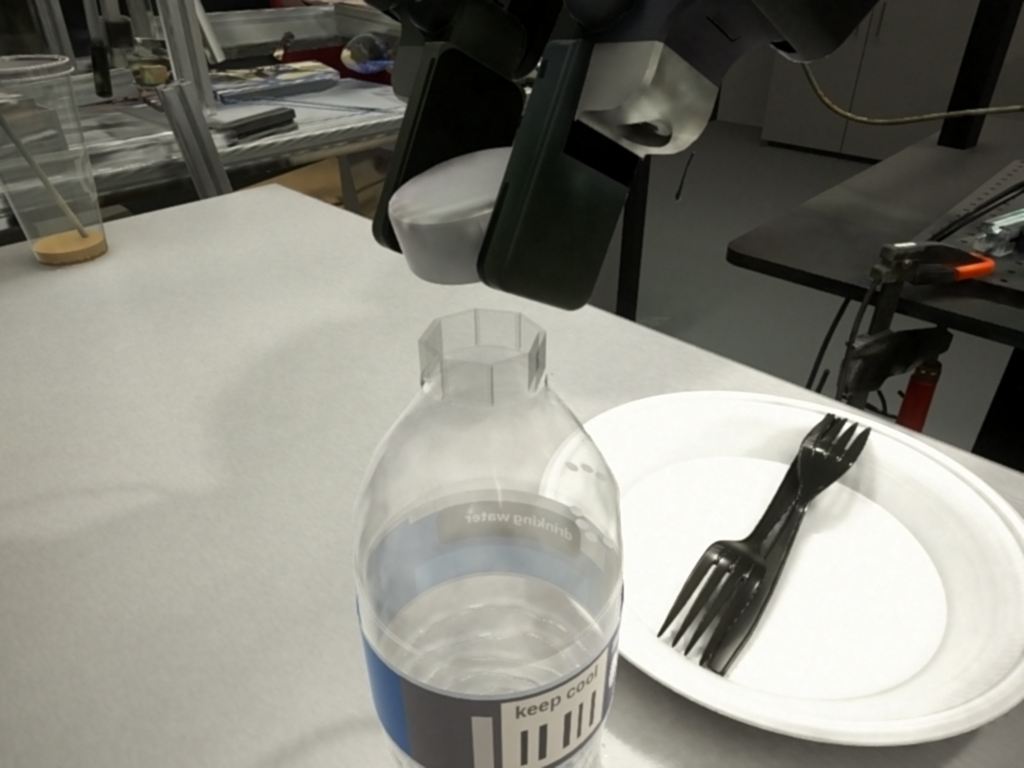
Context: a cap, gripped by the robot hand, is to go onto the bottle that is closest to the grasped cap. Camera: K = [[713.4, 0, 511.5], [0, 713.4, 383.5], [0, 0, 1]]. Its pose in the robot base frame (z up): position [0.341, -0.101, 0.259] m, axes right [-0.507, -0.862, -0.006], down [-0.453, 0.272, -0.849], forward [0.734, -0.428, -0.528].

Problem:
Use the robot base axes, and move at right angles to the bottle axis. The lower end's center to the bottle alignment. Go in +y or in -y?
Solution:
+y
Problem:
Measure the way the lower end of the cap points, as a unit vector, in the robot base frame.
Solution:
[-0.04, -0.25, -0.97]
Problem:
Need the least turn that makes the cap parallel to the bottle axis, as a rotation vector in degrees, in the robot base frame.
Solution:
[15, -2, 0]
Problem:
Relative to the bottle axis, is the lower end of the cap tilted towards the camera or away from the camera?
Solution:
Away
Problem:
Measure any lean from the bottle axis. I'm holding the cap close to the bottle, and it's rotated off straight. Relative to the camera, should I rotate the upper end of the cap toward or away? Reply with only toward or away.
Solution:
away
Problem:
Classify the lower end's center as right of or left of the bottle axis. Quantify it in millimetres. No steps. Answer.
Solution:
1.3 mm right
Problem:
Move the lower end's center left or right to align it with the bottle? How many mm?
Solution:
1.3 mm left
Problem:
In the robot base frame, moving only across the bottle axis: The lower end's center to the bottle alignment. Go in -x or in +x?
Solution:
-x
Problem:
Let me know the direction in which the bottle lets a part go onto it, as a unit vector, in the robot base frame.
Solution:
[0.00, 0.00, -1.00]
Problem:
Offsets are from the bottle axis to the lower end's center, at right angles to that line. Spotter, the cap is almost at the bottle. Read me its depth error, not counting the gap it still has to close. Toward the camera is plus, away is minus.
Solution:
-3.2 mm
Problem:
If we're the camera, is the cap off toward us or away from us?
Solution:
away from us
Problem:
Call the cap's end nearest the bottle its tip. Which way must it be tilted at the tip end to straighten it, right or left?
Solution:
left
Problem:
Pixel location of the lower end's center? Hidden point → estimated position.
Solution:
[487, 243]
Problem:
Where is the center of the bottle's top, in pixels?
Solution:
[482, 335]
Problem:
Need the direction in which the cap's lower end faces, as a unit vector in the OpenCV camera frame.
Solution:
[0.24, 0.77, 0.59]
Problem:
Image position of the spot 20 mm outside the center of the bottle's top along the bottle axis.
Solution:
[479, 234]
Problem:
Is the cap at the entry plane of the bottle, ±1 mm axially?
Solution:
No
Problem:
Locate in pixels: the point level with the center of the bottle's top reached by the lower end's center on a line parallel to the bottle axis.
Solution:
[489, 327]
